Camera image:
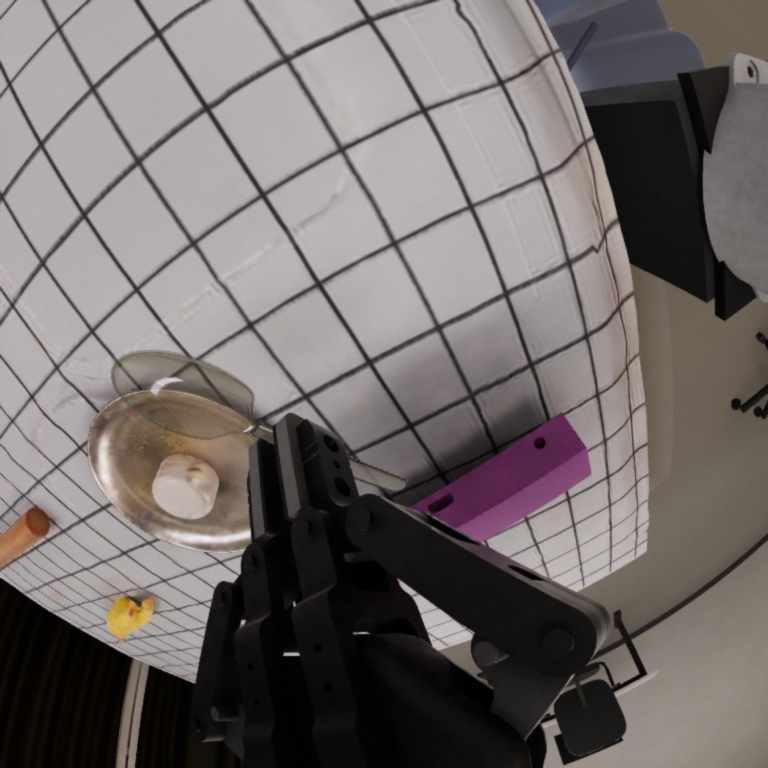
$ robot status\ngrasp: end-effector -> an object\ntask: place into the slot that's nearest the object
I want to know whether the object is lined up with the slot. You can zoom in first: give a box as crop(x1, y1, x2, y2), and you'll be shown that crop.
crop(340, 420, 470, 550)
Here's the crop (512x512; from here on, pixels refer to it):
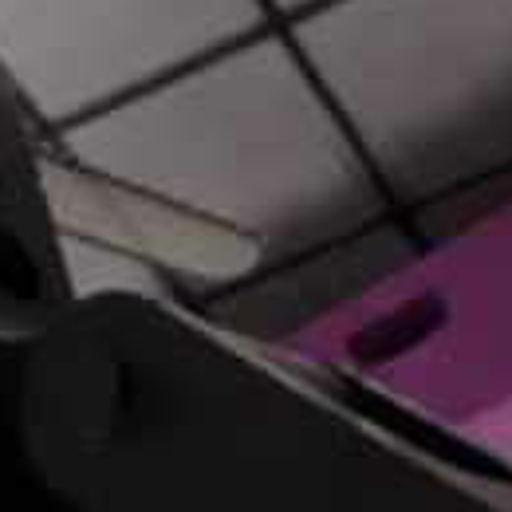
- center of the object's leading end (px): [249, 266]
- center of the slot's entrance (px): [397, 331]
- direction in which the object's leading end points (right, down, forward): [0.60, 0.41, 0.69]
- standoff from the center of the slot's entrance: 22.9 mm
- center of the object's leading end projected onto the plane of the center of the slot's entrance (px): [332, 307]

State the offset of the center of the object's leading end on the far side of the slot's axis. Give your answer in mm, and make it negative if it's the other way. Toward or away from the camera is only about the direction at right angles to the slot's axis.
10.3

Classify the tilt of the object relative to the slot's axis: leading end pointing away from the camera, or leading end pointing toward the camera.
toward

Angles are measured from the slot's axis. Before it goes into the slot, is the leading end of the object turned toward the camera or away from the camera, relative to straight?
toward

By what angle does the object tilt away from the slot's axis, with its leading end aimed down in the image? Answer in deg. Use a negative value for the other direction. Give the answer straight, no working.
-4.1
